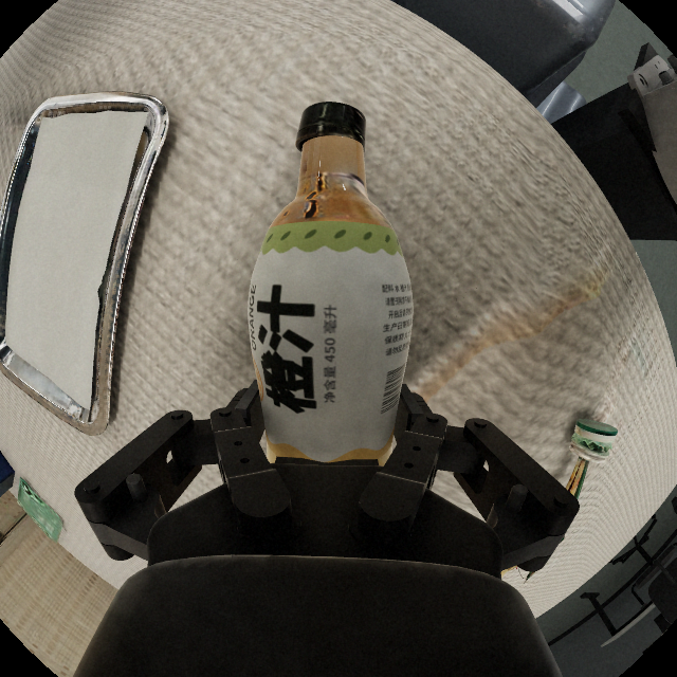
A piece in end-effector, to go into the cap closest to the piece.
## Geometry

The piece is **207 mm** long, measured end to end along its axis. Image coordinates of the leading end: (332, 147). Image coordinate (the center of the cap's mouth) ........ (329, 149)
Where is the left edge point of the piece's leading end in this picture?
(302, 147)
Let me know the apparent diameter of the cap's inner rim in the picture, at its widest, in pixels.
63 px
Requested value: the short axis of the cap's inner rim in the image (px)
22 px
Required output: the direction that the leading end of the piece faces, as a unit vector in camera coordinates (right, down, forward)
[0.01, -0.97, -0.23]
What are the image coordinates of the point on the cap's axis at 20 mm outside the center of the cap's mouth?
(324, 189)
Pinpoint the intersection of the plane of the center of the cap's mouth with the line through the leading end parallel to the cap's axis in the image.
(333, 143)
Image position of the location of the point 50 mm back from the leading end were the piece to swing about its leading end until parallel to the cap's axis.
(319, 258)
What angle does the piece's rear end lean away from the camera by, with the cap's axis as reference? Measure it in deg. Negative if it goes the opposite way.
-1
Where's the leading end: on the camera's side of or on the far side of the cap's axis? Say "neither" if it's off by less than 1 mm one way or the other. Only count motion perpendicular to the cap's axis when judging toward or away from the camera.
Camera's side
